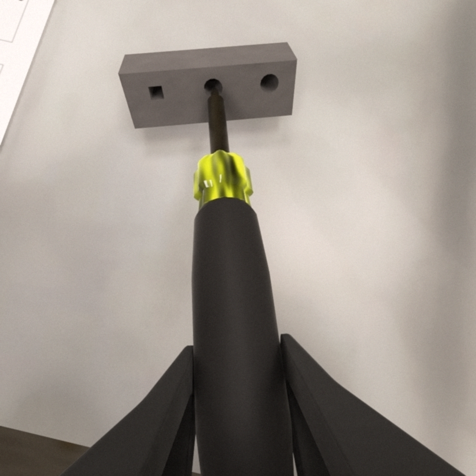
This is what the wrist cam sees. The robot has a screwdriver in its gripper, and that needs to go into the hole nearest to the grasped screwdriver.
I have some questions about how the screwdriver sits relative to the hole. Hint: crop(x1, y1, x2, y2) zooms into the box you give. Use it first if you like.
crop(170, 50, 270, 150)
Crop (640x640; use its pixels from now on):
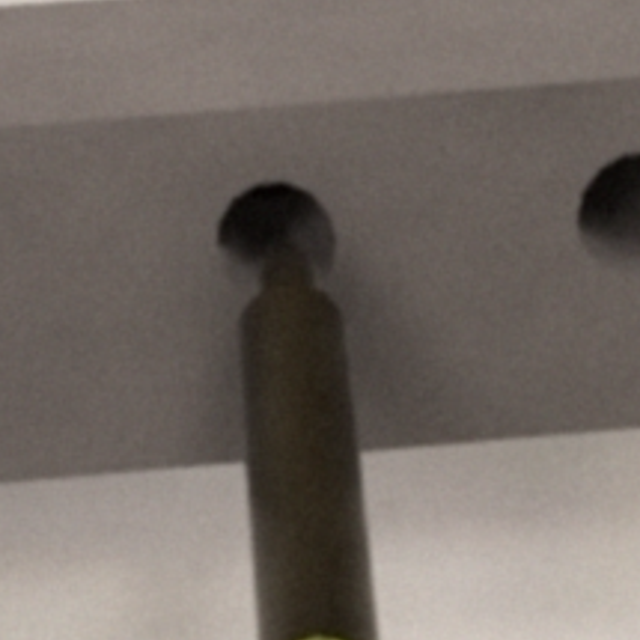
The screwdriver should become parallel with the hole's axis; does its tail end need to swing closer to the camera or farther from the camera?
Closer
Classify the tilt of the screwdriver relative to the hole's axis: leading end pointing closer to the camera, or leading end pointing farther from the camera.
Closer
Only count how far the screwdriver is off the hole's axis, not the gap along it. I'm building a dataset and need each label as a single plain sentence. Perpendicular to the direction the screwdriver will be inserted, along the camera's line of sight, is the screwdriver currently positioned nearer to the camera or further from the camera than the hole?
It is positioned nearer to the camera.
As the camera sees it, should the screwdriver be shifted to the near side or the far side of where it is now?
the far side
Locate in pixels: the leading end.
[282, 223]
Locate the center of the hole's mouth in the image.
[276, 243]
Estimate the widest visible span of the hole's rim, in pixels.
123
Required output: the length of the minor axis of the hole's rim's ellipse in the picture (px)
118
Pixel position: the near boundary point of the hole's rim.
[268, 181]
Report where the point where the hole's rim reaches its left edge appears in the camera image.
[215, 250]
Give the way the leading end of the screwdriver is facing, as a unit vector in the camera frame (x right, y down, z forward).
[-0.09, -0.85, 0.52]
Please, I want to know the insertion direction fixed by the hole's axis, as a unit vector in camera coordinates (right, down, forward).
[-0.10, -0.75, 0.66]
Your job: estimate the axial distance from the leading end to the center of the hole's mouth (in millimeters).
1.3
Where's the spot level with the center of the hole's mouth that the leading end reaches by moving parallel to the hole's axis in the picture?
[281, 217]
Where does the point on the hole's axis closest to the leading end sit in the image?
[277, 250]
